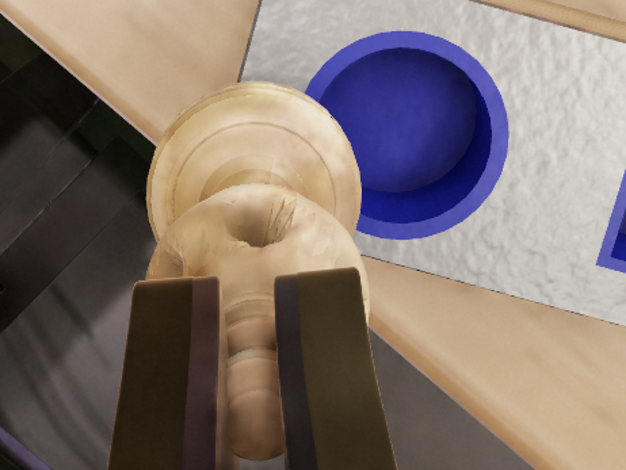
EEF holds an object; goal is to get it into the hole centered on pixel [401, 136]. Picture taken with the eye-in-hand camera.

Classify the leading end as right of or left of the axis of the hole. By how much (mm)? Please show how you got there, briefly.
Leading end at (254, 182), hole at (401, 136)
Gap along the axis ≈ 27.1 mm
Pushed straight in, it lands at (263, 130)
Its miss has a component of 137.5 px left
Scale that way ≈ 6.14 px/mm
Offset = 137.5 / 6.14 = 22.4 mm
Final answer: left, 22.4 mm
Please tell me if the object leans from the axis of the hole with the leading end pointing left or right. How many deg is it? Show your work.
Leading end at (254, 182)
50 mm back along its center line: (252, 325)
If it were straight, that would be at (223, 357)
The difference has a component of 31.7 px right
At about 11.17 px/mm, that's 31.7 / 11.17 = 2.8 mm
Its back end leans asin(2.8 / 50) = 3° that way, so its leading end points left
Final answer: left, 3 degrees
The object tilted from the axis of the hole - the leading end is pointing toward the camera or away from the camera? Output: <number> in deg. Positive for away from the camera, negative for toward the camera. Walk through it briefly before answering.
If it were straight, the object would be seen about 18° from end-on
It's seen about 14° from end-on
Its back end leans 18 - 14 = 4° toward the camera, so its leading end points away from the camera
Final answer: 4
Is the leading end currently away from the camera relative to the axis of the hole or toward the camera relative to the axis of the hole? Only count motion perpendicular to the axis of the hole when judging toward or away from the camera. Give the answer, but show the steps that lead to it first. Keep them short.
Leading end at (254, 182), hole at (401, 136)
Gap along the axis ≈ 27.1 mm
Pushed straight in, it lands at (263, 130)
Its miss has a component of 15.2 px toward the camera
Scale that way ≈ 6.01 px/mm
Offset = 15.2 / 6.01 = 2.5 mm
Final answer: toward
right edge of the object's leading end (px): (356, 174)
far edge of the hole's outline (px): (407, 223)
